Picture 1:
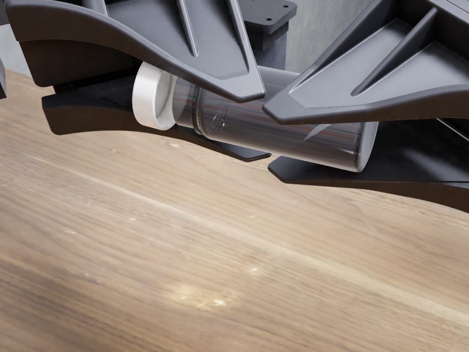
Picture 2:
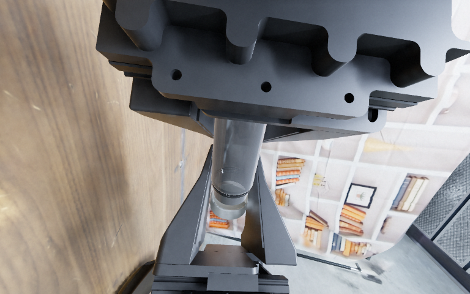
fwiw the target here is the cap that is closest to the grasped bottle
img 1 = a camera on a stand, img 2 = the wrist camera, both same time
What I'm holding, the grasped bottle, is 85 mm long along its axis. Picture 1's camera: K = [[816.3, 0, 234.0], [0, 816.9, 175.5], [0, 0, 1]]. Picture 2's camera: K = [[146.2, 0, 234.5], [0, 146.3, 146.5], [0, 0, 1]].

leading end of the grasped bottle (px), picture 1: (186, 92)
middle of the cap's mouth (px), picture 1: (172, 92)
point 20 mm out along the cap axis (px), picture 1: (212, 102)
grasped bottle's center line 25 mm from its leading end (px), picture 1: (237, 103)
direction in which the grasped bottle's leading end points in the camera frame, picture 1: [-0.93, -0.22, 0.31]
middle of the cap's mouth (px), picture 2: (229, 195)
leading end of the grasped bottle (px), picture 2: (230, 191)
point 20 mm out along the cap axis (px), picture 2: (232, 178)
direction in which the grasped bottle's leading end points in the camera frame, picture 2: [-0.12, 0.88, 0.46]
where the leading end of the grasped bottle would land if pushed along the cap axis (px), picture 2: (229, 197)
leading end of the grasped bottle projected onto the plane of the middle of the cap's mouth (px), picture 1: (174, 89)
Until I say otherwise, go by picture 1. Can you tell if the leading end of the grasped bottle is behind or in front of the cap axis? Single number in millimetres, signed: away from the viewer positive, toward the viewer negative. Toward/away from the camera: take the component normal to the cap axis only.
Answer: +1.3
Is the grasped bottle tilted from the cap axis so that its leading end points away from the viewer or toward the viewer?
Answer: toward
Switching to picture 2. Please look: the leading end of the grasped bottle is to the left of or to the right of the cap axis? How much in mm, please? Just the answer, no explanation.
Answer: 0.2 mm right
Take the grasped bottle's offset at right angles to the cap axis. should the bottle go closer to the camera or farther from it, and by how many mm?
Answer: farther from the camera, 1.9 mm
